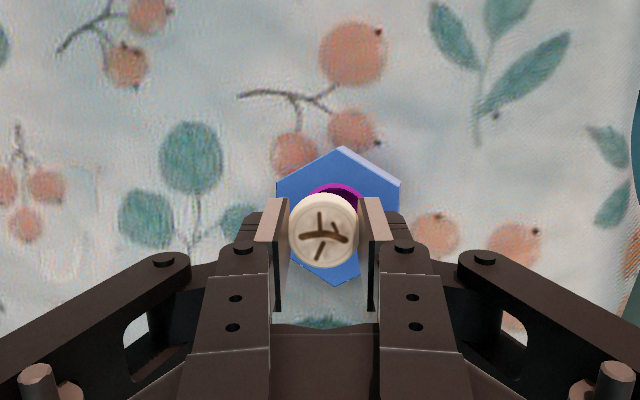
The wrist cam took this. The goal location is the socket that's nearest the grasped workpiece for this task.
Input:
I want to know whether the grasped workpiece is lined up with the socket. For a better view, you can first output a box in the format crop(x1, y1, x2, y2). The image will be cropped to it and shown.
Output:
crop(240, 120, 400, 280)
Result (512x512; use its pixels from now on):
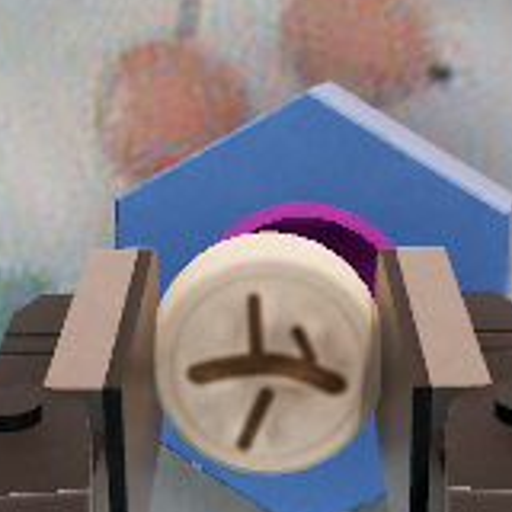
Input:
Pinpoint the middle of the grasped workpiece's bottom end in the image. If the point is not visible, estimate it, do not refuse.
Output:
[268, 338]
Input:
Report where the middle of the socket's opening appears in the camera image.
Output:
[304, 318]
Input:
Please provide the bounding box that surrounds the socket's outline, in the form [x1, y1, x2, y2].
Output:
[205, 217, 407, 418]
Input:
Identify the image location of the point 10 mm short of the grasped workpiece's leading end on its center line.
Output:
[267, 367]
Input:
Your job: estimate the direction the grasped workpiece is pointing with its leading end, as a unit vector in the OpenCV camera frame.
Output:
[0.01, -0.25, 0.97]
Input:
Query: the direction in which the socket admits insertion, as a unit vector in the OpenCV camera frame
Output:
[0.21, -0.17, 0.96]
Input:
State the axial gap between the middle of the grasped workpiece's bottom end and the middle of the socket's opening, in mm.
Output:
26.8 mm
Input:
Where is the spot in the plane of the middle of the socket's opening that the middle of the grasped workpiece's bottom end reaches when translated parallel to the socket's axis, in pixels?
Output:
[310, 292]
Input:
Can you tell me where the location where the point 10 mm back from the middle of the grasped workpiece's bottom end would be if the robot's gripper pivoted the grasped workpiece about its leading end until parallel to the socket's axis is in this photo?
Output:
[248, 359]
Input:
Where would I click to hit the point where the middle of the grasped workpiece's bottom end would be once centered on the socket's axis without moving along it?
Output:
[262, 369]
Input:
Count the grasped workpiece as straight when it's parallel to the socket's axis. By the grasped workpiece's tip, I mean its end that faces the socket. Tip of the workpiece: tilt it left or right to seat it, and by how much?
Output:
Right by 11.4°
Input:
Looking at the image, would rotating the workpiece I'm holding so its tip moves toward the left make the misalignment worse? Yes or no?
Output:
Yes
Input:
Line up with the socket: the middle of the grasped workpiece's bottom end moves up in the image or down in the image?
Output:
Down
